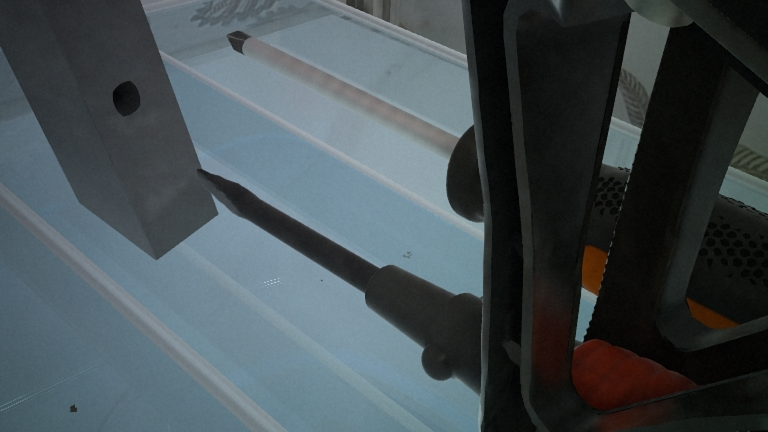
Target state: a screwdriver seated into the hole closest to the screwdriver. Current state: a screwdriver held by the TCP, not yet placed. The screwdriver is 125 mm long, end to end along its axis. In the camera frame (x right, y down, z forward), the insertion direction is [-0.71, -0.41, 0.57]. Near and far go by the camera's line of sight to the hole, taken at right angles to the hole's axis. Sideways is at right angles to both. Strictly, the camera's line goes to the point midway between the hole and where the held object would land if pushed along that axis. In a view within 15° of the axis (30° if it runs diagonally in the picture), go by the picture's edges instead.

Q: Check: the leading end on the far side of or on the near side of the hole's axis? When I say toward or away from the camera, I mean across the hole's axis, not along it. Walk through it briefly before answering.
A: Leading end at (200, 177), hole at (126, 98)
Gap along the axis ≈ 19.7 mm
Pushed straight in, it lands at (139, 138)
Its miss has a component of 32.3 px to the far side
Scale that way ≈ 4.19 px/mm
Offset = 32.3 / 4.19 = 7.7 mm
Answer: far side

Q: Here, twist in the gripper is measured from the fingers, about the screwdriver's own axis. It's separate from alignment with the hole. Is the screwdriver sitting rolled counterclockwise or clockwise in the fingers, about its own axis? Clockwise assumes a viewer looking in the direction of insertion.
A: counterclockwise

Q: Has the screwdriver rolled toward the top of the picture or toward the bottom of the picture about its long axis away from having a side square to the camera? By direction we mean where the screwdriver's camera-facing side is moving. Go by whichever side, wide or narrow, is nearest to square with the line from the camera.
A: up

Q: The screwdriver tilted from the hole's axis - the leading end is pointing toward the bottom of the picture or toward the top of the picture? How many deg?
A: down, 1 deg

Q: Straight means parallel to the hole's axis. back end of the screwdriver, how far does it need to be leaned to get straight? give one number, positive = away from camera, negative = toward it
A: +5°

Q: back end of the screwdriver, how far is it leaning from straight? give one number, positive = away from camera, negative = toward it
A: -5°

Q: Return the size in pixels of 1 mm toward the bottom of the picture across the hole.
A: 5.3

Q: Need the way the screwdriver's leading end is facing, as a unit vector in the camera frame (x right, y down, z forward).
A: [-0.68, -0.36, 0.64]
